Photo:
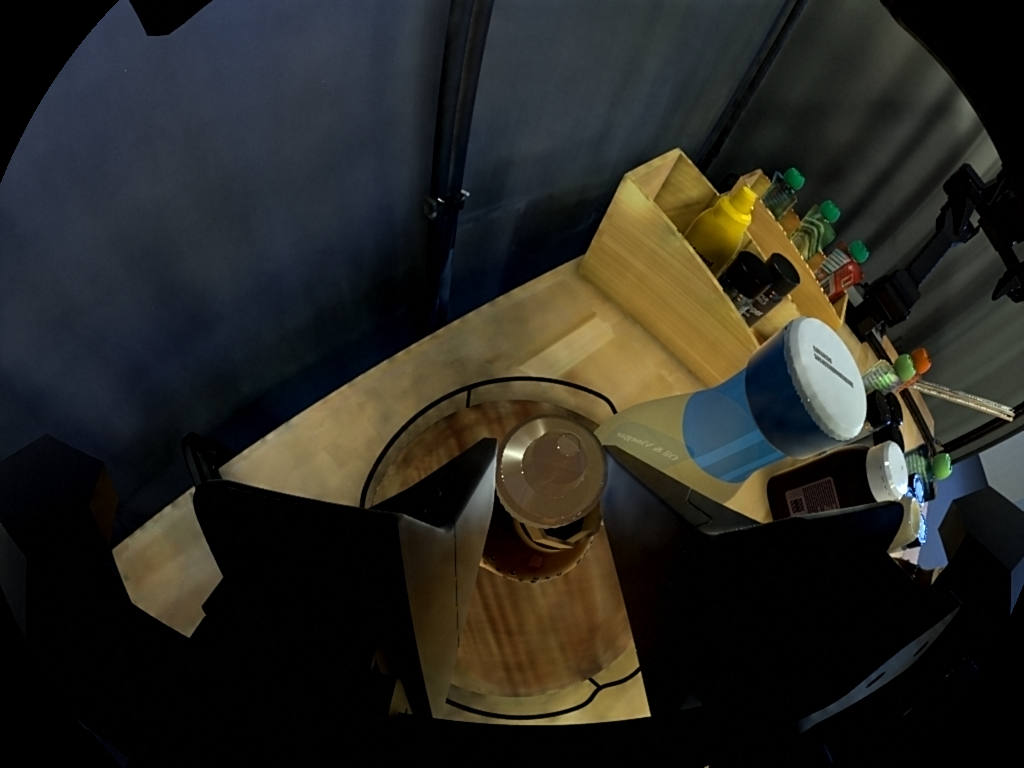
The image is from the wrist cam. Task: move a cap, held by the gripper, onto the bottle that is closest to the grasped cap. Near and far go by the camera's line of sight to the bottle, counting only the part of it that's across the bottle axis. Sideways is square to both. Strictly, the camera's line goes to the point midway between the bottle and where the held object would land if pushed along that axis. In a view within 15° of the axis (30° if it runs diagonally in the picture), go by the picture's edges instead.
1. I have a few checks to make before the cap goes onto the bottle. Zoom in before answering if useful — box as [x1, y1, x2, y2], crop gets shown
[460, 380, 670, 590]
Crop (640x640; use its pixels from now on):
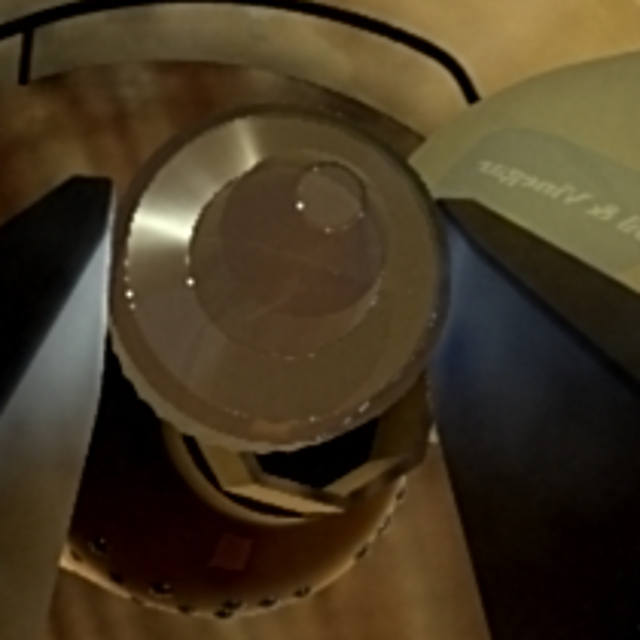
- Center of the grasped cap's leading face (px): [261, 298]
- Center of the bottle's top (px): [330, 387]
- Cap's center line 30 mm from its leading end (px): [309, 227]
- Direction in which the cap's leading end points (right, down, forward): [-0.03, 0.41, 0.91]
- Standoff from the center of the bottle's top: 3 mm
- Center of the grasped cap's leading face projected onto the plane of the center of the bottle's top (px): [253, 304]
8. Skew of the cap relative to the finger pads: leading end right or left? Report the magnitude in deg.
Right, 0.1°
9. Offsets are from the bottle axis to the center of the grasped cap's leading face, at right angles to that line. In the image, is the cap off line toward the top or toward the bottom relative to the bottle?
Toward the top
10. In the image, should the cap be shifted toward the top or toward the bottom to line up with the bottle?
Toward the bottom
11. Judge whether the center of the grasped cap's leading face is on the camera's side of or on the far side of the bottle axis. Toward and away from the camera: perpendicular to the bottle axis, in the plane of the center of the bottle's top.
Camera's side
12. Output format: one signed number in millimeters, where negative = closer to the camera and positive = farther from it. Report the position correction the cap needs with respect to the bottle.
3
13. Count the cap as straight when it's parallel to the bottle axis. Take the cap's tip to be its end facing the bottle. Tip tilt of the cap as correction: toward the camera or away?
As correction, the tip should be tilted 8.7° toward the camera.
